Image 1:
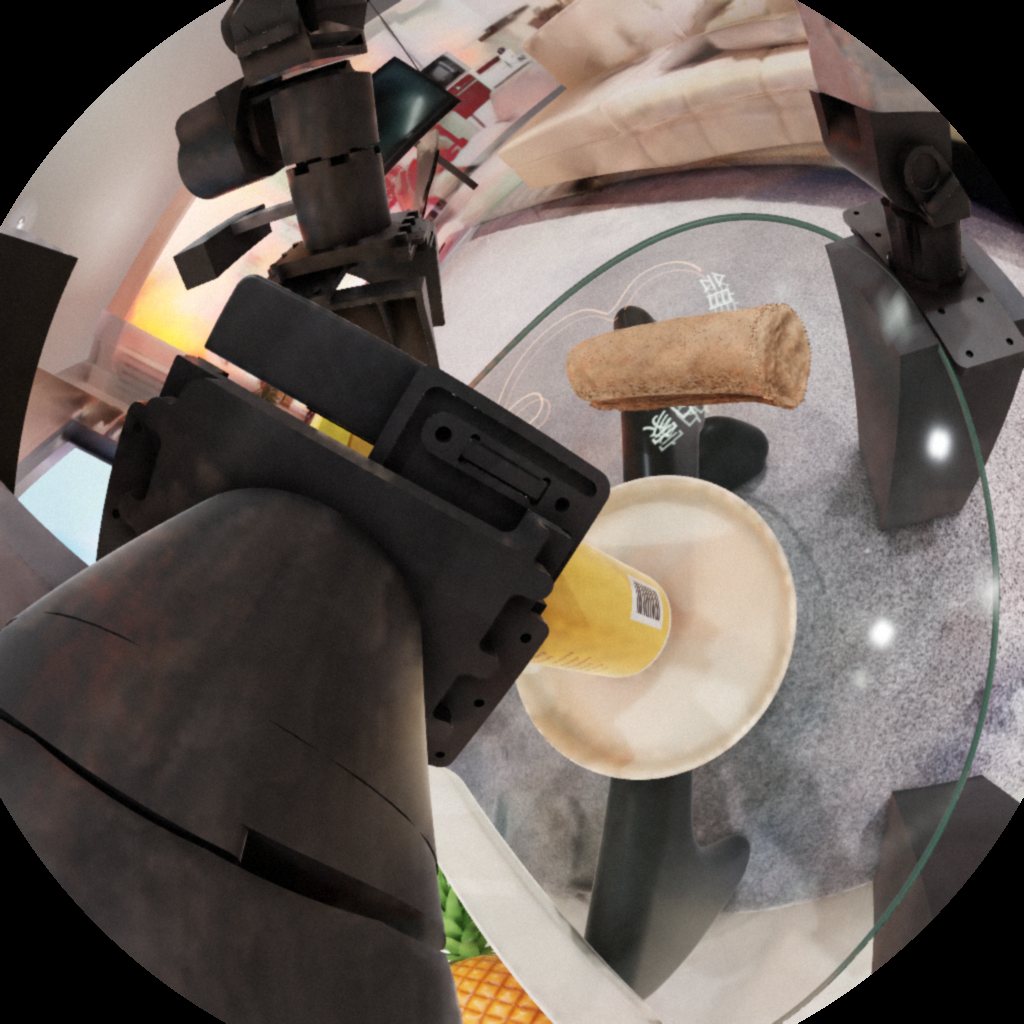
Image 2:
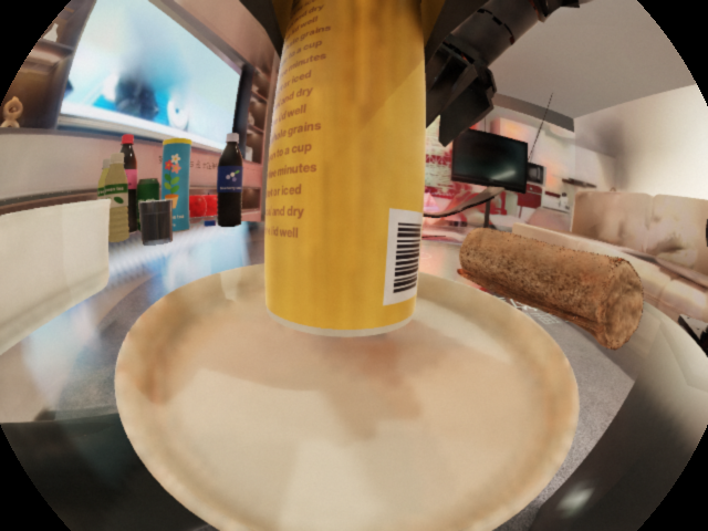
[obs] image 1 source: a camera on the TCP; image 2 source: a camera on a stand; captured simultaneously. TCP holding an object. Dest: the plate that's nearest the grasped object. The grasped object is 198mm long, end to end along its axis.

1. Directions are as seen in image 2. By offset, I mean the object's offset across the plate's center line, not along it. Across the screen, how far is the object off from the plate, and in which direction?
2.5 mm to the left

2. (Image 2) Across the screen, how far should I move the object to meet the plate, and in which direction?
2.5 mm to the right

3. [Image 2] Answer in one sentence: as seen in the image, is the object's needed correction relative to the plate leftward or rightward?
Its needed correction is rightward.

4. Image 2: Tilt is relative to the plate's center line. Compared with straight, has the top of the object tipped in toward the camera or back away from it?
It has tipped 5 degrees back away from the camera.

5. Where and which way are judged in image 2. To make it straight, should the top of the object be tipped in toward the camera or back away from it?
It should be tipped 5 degrees in toward the camera.

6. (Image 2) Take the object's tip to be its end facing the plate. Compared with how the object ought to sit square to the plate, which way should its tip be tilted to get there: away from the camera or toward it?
Away from the camera
